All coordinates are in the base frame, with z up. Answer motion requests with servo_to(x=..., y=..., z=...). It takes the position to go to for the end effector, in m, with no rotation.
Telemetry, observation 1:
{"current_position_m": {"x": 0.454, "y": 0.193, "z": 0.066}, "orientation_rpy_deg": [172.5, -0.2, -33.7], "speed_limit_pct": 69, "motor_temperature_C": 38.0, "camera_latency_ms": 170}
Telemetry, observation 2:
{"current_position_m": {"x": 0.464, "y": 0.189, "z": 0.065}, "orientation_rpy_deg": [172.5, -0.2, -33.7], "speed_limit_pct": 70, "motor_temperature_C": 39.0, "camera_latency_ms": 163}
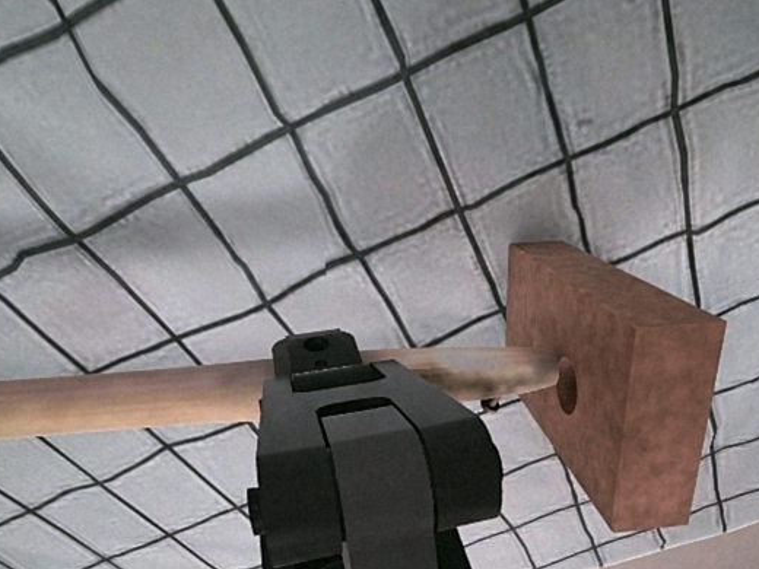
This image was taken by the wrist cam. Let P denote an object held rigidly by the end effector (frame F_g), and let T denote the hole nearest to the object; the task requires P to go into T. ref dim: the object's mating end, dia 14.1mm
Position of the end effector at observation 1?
{"x": 0.454, "y": 0.193, "z": 0.066}

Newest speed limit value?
70%

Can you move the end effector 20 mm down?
servo_to(x=0.464, y=0.189, z=0.045)
